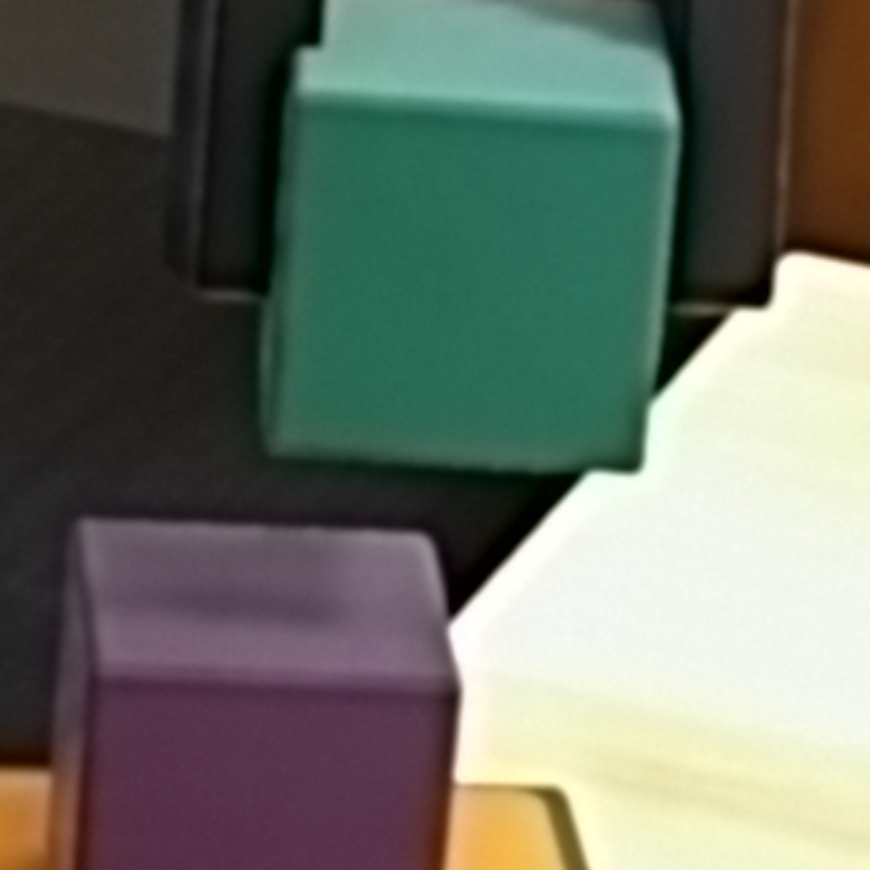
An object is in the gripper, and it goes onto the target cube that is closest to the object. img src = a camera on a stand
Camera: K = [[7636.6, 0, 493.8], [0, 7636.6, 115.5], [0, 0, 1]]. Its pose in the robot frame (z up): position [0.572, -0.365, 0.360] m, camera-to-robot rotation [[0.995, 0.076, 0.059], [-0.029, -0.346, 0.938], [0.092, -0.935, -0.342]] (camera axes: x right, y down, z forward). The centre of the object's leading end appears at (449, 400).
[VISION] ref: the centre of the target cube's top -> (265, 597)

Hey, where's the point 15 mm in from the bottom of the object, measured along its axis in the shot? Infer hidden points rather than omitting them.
(467, 189)
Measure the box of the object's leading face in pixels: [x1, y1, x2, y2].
[260, 321, 646, 482]
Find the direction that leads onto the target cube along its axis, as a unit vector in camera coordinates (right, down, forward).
[-0.09, 0.94, 0.34]
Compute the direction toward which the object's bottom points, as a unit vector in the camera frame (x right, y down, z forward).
[-0.08, 0.94, 0.32]
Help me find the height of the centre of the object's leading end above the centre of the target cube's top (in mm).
16.3
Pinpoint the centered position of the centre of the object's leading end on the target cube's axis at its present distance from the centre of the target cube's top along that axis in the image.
(285, 374)
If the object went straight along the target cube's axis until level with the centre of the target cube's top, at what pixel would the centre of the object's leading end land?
(427, 623)
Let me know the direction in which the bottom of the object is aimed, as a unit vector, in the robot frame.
[0.01, -0.02, -1.00]
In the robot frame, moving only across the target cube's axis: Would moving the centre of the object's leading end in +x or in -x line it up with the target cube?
-x
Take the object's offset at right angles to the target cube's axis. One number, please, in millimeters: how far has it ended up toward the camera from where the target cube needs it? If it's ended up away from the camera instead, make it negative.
+1.8 mm
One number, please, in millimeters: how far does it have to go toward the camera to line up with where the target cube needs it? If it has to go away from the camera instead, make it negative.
-1.8 mm
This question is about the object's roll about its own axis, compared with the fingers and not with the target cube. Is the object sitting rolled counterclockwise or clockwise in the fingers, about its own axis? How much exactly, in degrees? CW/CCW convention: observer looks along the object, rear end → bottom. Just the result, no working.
5° clockwise
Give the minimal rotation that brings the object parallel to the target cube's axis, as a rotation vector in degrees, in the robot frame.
[1, 1, 0]
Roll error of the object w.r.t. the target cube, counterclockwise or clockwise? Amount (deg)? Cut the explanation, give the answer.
4° clockwise
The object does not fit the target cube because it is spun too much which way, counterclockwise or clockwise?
clockwise
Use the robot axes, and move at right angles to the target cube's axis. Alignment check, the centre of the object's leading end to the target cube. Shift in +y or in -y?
+y
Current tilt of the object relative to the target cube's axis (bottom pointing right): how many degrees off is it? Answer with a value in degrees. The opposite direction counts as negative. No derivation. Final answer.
1
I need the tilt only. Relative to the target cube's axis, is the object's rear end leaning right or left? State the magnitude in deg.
1° left
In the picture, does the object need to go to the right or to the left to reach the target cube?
It needs to go to the left.
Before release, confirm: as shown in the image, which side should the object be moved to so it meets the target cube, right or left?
Left
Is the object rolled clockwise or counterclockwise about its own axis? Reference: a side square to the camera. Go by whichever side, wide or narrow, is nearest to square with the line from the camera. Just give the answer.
counterclockwise
